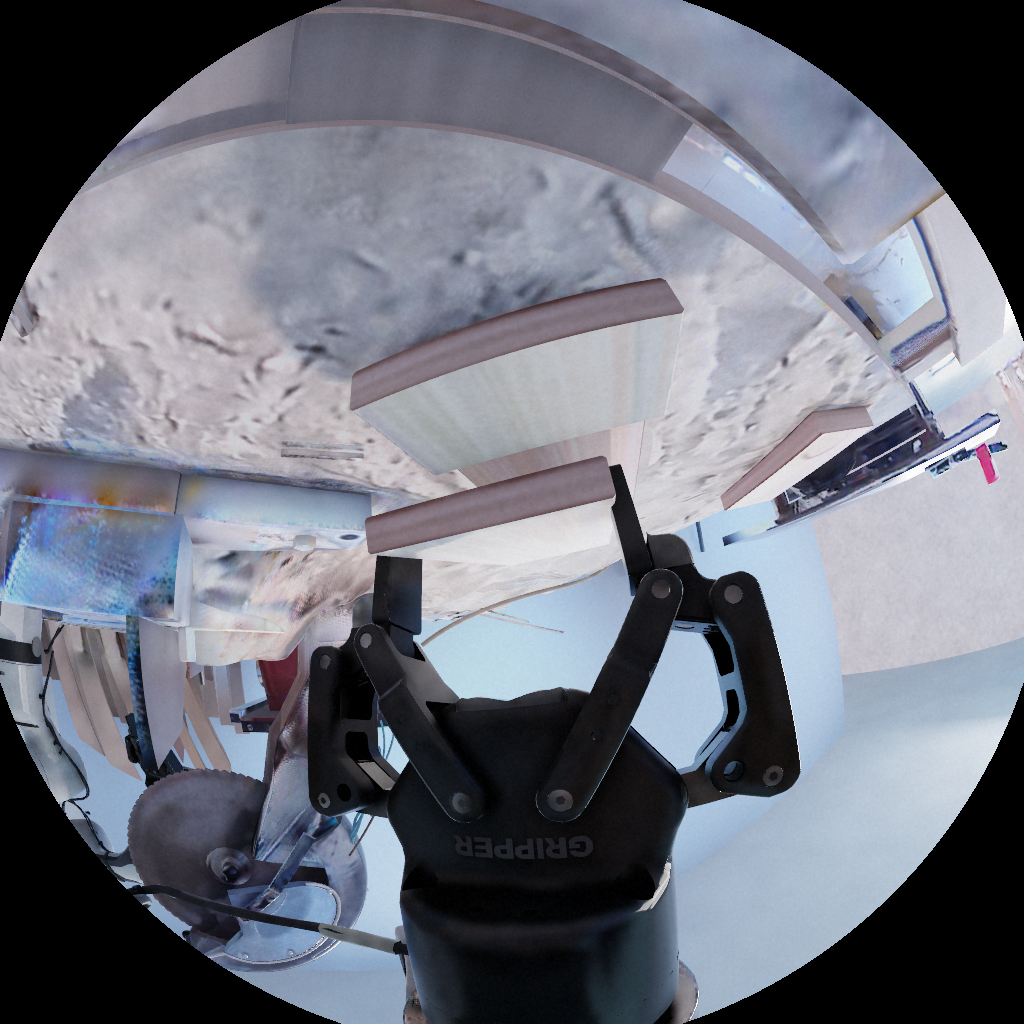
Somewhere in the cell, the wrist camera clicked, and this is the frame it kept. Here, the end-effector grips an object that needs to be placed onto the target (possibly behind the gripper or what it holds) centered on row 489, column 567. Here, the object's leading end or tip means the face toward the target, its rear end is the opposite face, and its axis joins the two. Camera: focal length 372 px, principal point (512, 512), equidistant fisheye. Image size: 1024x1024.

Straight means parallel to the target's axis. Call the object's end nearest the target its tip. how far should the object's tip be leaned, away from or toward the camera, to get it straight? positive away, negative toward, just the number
+5.9°
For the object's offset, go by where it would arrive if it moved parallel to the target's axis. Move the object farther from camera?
No
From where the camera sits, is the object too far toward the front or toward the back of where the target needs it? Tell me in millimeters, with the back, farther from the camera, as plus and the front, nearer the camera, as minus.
+3.0 mm
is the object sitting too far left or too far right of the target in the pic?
too far left
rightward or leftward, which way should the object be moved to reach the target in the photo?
rightward
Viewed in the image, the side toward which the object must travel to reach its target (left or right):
Right
